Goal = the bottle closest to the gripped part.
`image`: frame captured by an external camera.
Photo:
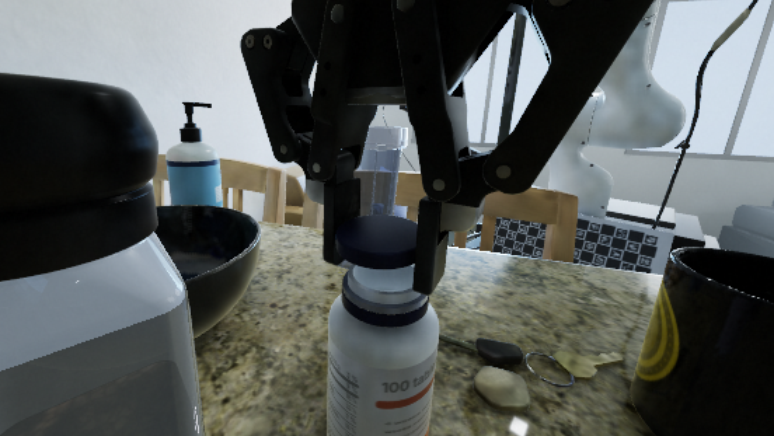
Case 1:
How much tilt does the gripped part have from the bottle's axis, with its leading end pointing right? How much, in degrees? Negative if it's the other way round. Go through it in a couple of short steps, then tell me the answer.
Leading end at (381, 244)
10 mm back along its center line: (381, 223)
If it were straight, that would be at (382, 222)
The difference has a component of 0.8 px left
At about 2.38 px/mm, that's 0.8 / 2.38 = 0.3 mm
Its tail end leans asin(0.3 / 10) = 2° that way, so its leading end points right
So: 2
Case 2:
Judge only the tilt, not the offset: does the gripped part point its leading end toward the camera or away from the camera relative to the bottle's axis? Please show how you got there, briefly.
If it were straight, the gripped part would be seen about 66° from end-on
It's seen about 62° from end-on
Its tail end leans 66 - 62 = 4° toward the camera, so its leading end points away from the camera
So: away
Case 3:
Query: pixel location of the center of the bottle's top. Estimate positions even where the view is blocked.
(385, 272)
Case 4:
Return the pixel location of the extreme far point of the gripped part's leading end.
(382, 226)
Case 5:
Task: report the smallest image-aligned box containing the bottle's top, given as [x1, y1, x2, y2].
[348, 255, 424, 294]
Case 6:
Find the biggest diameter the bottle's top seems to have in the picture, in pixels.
77 px
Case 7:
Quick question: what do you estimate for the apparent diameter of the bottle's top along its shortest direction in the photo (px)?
38 px
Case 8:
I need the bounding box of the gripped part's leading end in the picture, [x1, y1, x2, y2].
[336, 226, 426, 269]
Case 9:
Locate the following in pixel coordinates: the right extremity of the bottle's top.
(424, 276)
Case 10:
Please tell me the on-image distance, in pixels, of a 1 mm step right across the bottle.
2.3
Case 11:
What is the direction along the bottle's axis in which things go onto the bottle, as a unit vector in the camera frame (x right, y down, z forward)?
[-0.03, 0.97, 0.23]
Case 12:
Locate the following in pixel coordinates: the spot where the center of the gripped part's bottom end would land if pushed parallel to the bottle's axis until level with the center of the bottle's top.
(379, 272)
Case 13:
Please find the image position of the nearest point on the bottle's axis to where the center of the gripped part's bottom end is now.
(387, 245)
